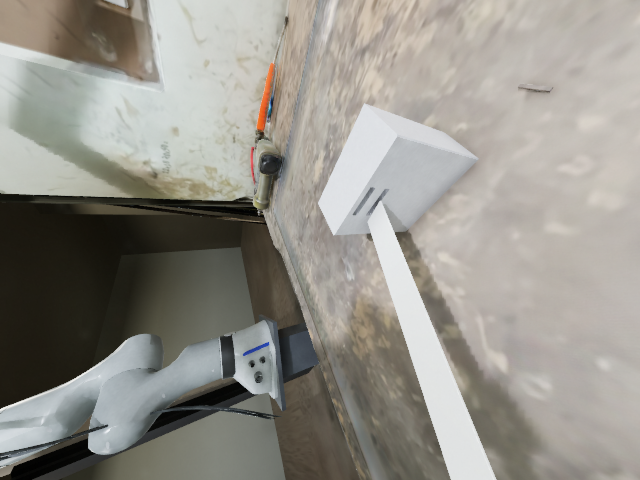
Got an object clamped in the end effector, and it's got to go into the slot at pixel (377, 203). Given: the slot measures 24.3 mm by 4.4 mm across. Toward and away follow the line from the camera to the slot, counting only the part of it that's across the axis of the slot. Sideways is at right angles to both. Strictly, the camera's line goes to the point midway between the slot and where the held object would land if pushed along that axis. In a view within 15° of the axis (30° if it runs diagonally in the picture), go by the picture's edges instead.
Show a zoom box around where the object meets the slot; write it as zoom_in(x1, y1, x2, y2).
zoom_in(330, 160, 460, 290)
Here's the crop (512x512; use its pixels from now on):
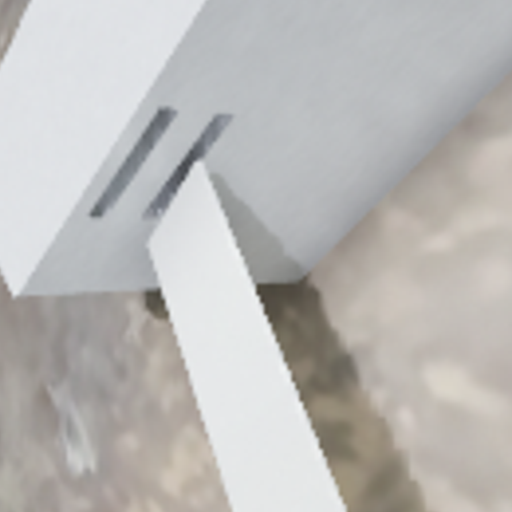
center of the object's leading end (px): (173, 204)
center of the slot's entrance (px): (185, 169)
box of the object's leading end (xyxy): [147, 159, 201, 244]
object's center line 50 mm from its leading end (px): (264, 453)
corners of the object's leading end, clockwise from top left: (195, 159), (201, 160), (152, 244), (147, 244)
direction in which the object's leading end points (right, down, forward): [-0.09, -0.78, 0.62]
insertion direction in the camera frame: [-0.34, -0.78, 0.52]
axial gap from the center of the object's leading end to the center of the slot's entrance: 2.2 mm
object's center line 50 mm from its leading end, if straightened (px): (338, 448)
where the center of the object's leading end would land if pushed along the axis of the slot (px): (167, 195)
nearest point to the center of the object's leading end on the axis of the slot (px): (191, 178)
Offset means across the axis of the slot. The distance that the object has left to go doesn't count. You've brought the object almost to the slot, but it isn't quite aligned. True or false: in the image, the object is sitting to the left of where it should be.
True
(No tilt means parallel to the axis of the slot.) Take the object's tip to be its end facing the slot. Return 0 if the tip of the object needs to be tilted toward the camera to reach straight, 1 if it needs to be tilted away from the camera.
0
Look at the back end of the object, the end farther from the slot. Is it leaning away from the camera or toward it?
Toward it
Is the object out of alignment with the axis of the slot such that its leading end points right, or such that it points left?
right
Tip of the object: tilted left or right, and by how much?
Right by 10°
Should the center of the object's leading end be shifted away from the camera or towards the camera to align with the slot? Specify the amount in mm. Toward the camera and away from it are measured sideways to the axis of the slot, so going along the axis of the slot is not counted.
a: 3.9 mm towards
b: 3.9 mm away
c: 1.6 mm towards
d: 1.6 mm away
a
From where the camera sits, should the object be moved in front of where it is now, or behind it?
in front
